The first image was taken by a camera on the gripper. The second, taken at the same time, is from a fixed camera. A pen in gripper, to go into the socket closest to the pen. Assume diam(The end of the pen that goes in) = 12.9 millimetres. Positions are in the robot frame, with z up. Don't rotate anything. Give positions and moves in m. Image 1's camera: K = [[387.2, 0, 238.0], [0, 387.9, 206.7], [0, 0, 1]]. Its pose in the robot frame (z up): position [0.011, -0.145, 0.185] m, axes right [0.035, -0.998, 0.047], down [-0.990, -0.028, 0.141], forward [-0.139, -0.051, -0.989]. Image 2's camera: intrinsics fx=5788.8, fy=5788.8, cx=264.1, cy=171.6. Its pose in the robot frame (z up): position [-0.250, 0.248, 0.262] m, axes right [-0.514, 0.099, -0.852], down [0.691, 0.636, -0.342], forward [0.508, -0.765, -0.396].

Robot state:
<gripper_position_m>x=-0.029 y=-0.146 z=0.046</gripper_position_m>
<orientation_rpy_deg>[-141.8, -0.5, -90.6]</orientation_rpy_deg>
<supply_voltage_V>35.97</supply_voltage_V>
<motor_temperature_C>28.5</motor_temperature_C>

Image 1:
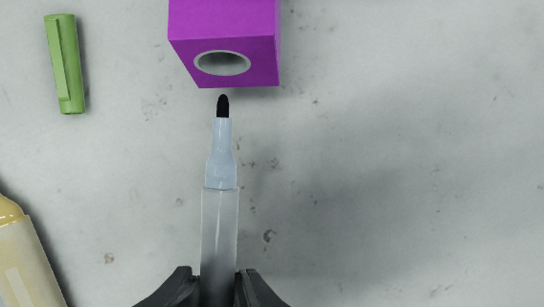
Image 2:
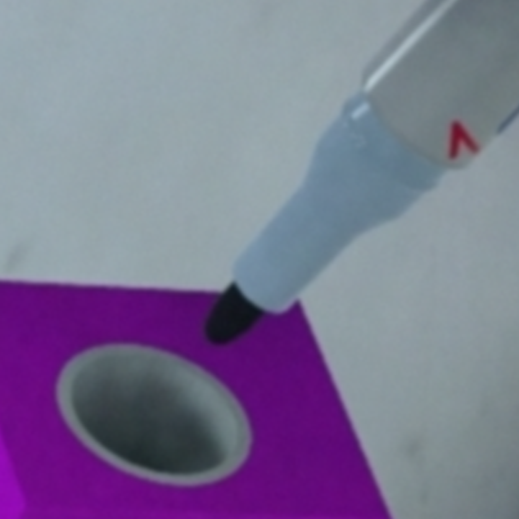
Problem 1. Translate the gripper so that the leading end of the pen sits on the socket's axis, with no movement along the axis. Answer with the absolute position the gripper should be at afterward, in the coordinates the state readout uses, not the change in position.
x=-0.028 y=-0.145 z=0.048
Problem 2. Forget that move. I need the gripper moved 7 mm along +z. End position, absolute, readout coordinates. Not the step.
x=-0.029 y=-0.146 z=0.053
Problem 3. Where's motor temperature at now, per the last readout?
28.5 C
